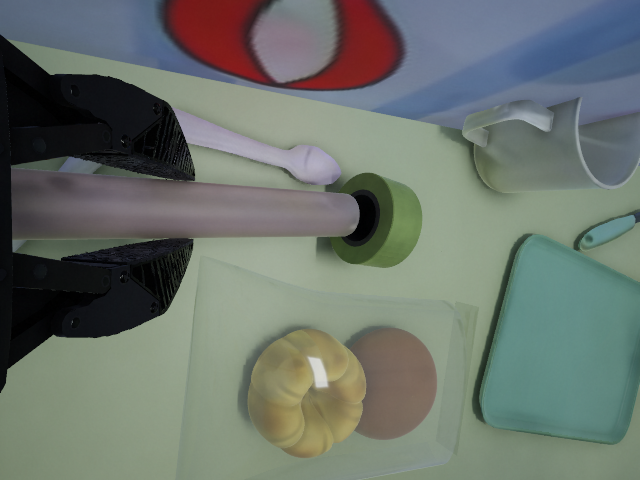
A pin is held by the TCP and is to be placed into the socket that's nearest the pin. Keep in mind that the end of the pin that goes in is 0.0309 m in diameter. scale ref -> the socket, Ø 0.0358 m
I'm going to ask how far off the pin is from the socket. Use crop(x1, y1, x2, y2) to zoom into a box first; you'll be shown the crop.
crop(190, 100, 430, 340)
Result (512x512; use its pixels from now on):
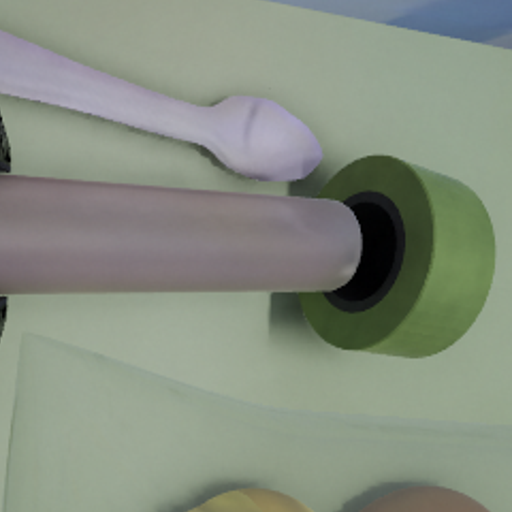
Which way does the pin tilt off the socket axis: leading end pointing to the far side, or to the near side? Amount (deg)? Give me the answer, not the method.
0 degrees
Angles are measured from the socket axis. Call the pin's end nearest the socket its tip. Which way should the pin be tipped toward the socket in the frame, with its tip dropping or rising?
dropping
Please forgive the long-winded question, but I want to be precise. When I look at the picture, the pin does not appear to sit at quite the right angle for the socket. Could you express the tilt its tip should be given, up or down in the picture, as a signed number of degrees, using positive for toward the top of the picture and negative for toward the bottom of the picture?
-9°
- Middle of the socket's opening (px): (357, 251)
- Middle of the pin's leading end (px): (334, 245)
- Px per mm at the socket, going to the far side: 2.0
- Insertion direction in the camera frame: [0.78, 0.13, 0.61]
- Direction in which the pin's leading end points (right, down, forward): [0.81, -0.01, 0.59]
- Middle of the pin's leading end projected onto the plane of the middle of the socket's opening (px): (363, 252)
